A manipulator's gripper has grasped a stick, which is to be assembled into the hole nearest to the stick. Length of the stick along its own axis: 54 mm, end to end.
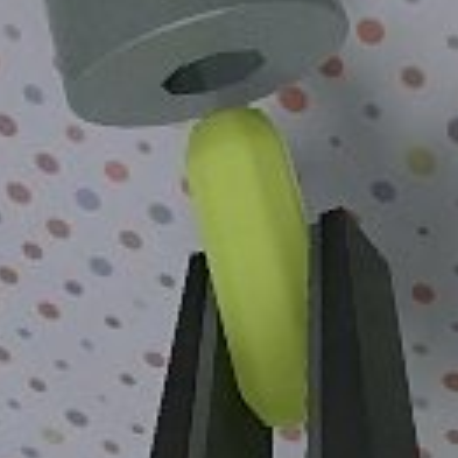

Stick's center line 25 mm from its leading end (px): (261, 250)
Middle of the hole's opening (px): (214, 73)
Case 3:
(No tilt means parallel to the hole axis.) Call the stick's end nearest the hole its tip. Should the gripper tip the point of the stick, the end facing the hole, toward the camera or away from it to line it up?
Away from it
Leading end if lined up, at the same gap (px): (226, 112)
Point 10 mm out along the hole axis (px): (229, 123)
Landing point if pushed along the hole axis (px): (214, 76)
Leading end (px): (226, 115)
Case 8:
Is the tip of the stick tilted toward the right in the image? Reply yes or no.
yes
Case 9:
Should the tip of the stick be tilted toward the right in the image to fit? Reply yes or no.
no
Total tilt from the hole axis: 4.0°
